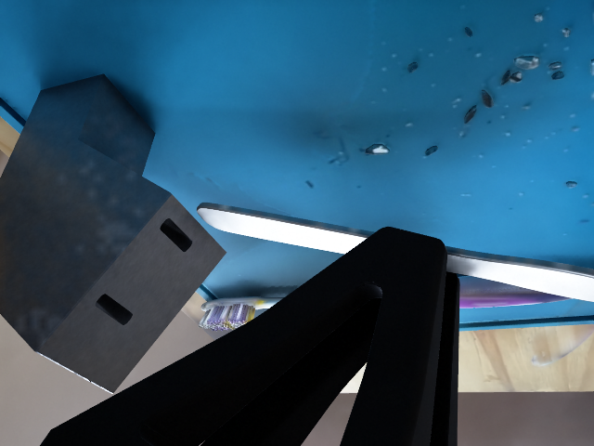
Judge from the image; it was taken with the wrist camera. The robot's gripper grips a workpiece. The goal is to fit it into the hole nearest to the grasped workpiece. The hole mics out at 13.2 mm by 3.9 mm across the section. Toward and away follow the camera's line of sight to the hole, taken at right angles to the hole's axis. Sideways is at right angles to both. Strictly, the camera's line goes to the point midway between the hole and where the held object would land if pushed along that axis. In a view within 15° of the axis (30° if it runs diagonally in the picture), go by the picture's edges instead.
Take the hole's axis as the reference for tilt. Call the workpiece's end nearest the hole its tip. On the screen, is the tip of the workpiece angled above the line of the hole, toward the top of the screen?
No

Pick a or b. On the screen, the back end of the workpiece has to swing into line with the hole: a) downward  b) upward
a

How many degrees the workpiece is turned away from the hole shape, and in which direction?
4° clockwise

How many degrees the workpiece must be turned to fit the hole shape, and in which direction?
4° counterclockwise

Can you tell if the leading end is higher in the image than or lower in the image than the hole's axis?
higher

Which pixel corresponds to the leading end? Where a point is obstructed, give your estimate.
[200, 214]

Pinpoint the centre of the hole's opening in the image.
[176, 235]

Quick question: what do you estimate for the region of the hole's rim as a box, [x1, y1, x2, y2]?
[160, 218, 192, 251]

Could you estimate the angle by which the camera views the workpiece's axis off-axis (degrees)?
45

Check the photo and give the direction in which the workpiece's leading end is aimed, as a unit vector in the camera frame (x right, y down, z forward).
[-0.79, -0.14, 0.59]

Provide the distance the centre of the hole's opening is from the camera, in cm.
17.4 cm

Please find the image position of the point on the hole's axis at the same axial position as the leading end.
[184, 240]

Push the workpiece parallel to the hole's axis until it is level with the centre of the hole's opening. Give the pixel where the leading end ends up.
[192, 209]

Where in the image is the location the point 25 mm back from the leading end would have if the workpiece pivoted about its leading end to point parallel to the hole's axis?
[263, 250]
